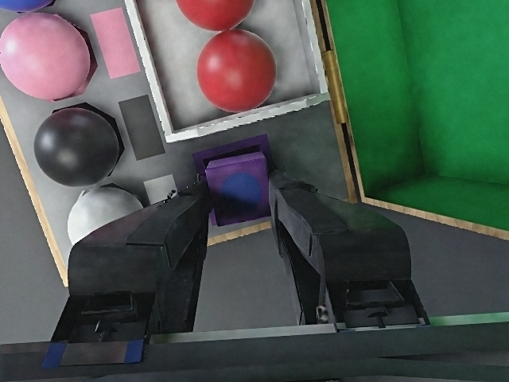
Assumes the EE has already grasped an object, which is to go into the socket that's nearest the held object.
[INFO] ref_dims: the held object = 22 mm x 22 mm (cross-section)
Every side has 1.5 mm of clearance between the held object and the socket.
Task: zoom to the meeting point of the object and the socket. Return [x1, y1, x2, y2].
[170, 120, 300, 250]
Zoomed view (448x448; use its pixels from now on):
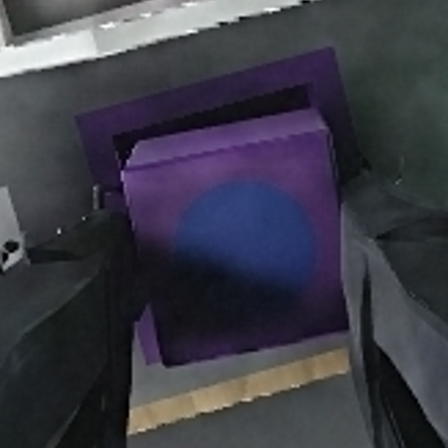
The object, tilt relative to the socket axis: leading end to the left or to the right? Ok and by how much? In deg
right, 6 degrees
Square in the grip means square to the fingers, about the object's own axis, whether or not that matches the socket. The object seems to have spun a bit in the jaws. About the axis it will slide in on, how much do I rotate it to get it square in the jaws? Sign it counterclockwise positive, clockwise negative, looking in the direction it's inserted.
-8°
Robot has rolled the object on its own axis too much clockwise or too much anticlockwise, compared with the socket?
clockwise
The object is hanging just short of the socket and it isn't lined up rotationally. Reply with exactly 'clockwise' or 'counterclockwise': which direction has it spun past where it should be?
clockwise
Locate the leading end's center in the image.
[244, 214]
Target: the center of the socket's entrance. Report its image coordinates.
[238, 208]
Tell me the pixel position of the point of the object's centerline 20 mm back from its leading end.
[245, 247]
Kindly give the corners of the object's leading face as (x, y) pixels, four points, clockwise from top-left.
[133, 141], [318, 105], [351, 285], [171, 320]
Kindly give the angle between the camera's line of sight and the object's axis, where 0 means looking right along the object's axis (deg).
10 degrees
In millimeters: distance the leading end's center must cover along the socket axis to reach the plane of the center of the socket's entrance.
Can't tell exactly when looking along the axis: roughly 0 to 19 mm. A look from the side would help.
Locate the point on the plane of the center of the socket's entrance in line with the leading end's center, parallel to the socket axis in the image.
[239, 207]
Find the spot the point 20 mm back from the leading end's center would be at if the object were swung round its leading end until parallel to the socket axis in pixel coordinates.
[264, 248]
